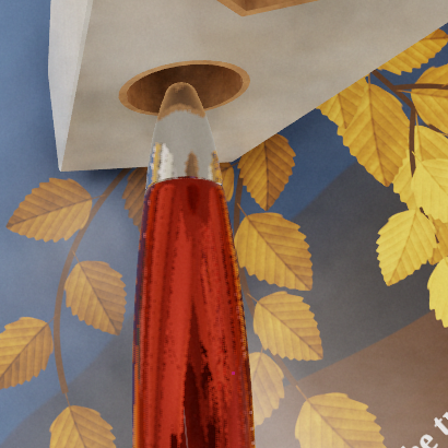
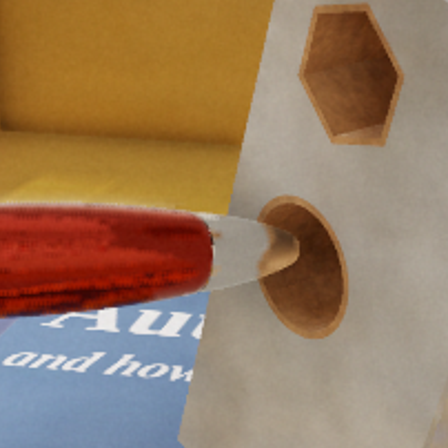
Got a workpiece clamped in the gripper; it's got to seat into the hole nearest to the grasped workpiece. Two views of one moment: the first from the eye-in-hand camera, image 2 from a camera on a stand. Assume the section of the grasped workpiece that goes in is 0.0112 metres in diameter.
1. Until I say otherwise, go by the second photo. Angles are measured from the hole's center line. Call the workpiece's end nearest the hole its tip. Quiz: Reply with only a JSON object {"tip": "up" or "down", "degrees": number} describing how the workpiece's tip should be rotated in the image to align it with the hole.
{"tip": "up", "degrees": 12}
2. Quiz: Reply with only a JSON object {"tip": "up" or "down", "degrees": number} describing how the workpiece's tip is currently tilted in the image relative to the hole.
{"tip": "down", "degrees": 12}
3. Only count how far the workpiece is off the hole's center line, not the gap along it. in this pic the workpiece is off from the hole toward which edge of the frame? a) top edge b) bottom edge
a
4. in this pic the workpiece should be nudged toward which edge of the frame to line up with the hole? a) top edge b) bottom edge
b
